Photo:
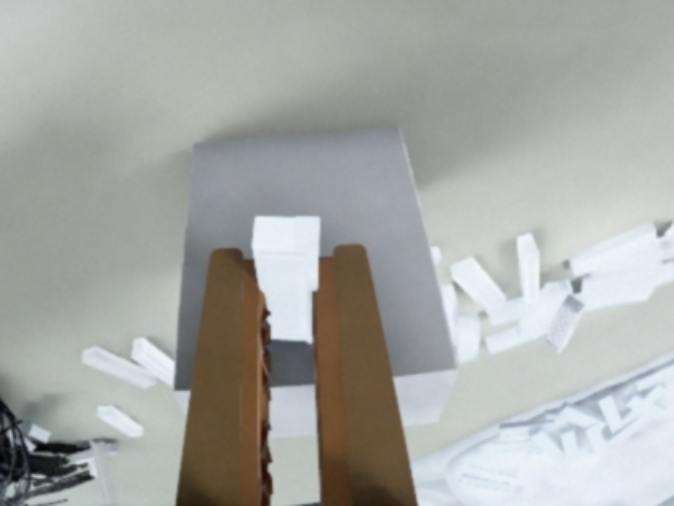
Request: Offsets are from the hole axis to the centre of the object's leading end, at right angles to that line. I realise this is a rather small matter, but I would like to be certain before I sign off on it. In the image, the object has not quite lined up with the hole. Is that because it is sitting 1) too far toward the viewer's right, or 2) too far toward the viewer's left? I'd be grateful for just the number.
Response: 1

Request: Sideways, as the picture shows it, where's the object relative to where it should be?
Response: Too far right

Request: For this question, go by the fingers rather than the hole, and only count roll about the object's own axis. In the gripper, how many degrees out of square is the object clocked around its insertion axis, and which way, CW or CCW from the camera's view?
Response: 5° CW

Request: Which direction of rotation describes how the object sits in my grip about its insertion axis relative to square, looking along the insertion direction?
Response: Clockwise

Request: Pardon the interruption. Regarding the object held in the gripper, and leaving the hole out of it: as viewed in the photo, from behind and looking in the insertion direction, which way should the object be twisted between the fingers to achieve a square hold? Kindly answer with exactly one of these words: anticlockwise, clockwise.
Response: anticlockwise

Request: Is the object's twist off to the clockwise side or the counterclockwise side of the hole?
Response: clockwise

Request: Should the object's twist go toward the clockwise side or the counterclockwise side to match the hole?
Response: counterclockwise

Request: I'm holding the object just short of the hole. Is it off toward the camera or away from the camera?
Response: It's off toward the camera.

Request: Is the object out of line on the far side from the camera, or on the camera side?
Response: On the camera side, 3 mm.

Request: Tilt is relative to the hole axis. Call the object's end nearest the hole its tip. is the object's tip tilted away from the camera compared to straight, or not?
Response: yes
